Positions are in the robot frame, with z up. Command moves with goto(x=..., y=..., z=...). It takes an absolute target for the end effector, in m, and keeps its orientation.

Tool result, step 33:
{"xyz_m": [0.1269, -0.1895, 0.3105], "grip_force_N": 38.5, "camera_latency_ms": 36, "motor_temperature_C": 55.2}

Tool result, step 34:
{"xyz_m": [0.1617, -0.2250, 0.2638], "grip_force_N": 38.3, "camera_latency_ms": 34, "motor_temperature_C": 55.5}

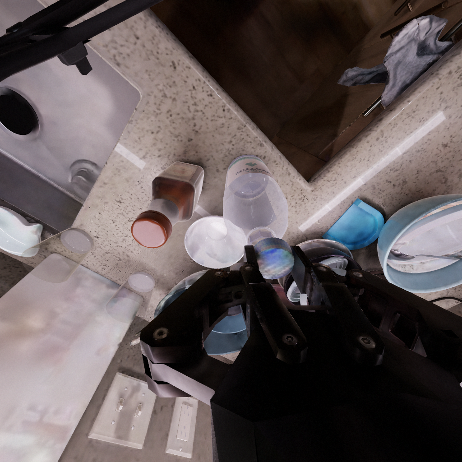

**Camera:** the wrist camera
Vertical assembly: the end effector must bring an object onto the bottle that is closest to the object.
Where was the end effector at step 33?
[0.1269, -0.1895, 0.3105]
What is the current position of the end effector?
[0.1617, -0.2250, 0.2638]
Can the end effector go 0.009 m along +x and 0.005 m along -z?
goto(x=0.1707, y=-0.2250, z=0.2588)
